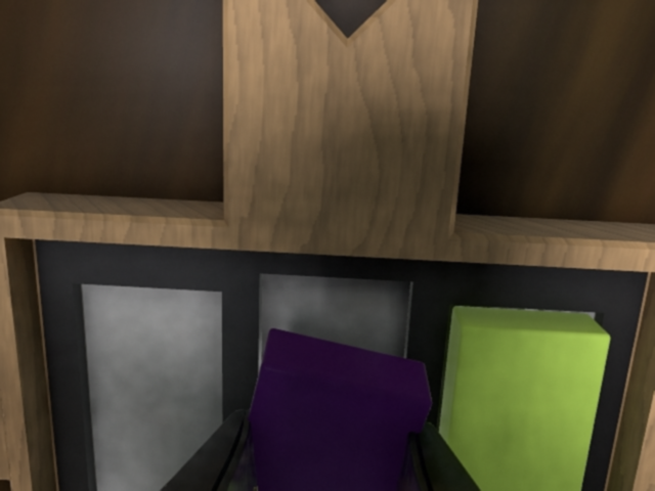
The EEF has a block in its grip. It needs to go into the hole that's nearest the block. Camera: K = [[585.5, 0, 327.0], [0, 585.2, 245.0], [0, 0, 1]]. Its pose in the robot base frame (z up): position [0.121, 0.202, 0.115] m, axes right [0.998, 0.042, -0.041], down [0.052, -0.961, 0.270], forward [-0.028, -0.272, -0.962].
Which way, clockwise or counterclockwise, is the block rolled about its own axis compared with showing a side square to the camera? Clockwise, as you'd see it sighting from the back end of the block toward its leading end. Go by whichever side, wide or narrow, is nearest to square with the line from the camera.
Clockwise

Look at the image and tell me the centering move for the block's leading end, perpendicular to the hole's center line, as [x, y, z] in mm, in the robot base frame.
[-0.1, 4.6, 0.0]

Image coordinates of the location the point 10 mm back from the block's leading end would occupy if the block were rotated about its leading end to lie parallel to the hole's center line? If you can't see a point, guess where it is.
x=327, y=438

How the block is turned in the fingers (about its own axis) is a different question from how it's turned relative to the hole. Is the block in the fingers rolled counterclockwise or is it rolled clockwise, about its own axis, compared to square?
Clockwise

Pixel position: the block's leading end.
x=329, y=405

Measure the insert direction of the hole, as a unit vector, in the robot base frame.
[0.00, 0.00, -1.00]

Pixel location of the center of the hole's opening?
x=332, y=347

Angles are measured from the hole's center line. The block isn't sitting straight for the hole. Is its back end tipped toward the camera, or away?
Away

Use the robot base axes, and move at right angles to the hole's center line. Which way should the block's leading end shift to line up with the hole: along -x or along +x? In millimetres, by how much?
0.1 mm -x

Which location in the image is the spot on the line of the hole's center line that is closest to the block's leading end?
x=329, y=382

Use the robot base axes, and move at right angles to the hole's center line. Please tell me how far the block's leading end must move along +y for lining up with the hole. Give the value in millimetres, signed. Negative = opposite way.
4.6

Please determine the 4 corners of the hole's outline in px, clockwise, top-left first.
x=258, y=273, x=413, y=281, x=401, y=418, x=257, y=409

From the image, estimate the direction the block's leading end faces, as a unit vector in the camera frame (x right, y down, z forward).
[0.04, -0.41, 0.91]

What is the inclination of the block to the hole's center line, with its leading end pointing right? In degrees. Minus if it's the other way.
-1

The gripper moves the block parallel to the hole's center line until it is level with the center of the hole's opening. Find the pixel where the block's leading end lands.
x=331, y=368

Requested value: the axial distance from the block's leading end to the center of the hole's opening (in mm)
13.9

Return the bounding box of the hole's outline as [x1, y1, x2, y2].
[257, 273, 413, 418]

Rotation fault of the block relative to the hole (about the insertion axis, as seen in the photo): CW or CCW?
CW

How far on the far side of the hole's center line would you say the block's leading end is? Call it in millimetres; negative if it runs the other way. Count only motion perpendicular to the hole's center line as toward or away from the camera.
4.6

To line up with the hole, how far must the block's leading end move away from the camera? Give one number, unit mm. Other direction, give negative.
-4.6
